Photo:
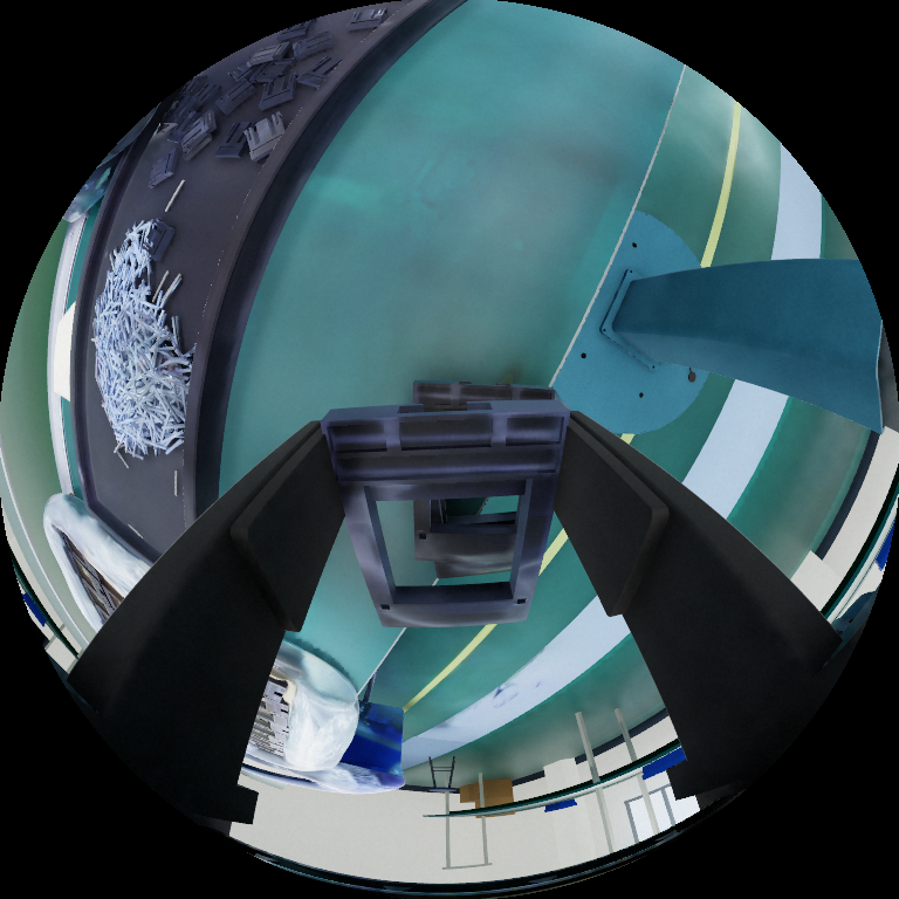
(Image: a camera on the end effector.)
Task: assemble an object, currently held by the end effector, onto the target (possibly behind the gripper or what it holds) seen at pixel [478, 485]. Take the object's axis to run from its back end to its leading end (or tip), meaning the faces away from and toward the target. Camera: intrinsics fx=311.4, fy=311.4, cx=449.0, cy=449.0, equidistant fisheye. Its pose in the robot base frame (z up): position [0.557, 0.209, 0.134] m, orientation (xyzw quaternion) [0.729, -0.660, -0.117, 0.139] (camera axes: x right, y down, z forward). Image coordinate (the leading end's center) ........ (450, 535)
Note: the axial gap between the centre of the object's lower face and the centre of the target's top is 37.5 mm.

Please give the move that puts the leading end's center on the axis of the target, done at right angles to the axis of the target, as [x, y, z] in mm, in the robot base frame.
[-2.2, -12.2, 0.0]
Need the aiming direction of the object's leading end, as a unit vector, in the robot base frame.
[0.13, 0.03, -0.99]
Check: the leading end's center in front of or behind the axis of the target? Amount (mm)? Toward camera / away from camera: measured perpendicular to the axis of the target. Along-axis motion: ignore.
in front, 5.0 mm
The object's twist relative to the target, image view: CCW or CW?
CCW
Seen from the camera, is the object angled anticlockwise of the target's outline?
Yes
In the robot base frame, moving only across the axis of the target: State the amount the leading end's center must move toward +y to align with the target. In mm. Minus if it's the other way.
-12.2
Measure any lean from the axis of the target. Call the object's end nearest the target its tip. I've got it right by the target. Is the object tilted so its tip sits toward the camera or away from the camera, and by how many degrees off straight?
Tip toward the camera, 7°
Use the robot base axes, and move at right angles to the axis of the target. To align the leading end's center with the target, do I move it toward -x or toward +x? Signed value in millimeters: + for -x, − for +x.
2.2
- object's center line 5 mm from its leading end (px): (450, 548)
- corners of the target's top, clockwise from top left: (412, 382), (556, 389), (526, 560), (414, 560)
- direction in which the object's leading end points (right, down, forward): [-0.03, -0.47, 0.88]
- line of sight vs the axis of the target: 28°
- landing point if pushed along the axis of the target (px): (448, 478)
